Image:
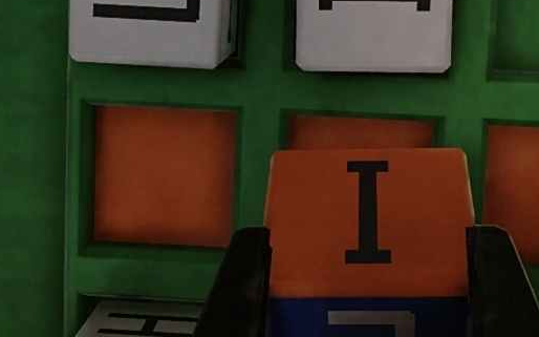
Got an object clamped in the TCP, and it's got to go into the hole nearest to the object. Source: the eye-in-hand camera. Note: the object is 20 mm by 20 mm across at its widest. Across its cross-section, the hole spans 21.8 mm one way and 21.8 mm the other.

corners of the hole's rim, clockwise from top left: (282, 110), (443, 118), (433, 274), (275, 266)
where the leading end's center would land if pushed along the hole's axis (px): (361, 153)
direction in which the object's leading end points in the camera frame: [0.06, -0.57, 0.82]
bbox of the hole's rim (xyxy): [275, 110, 443, 274]
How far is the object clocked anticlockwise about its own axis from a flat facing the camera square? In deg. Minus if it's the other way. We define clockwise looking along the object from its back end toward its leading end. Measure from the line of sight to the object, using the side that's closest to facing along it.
0.9
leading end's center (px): (369, 214)
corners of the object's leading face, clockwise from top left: (271, 144), (465, 141), (459, 279), (285, 279)
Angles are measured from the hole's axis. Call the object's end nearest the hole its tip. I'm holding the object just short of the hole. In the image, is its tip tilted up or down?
Up
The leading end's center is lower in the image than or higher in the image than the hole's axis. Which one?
higher
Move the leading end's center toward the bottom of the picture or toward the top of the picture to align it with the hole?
down
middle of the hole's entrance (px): (358, 193)
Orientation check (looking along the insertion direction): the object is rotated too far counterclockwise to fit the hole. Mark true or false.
True
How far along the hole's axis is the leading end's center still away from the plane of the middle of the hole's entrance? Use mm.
Can't tell exactly when looking along the axis: roughly 23 to 38 mm. A side view would help.
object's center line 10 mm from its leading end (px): (370, 283)
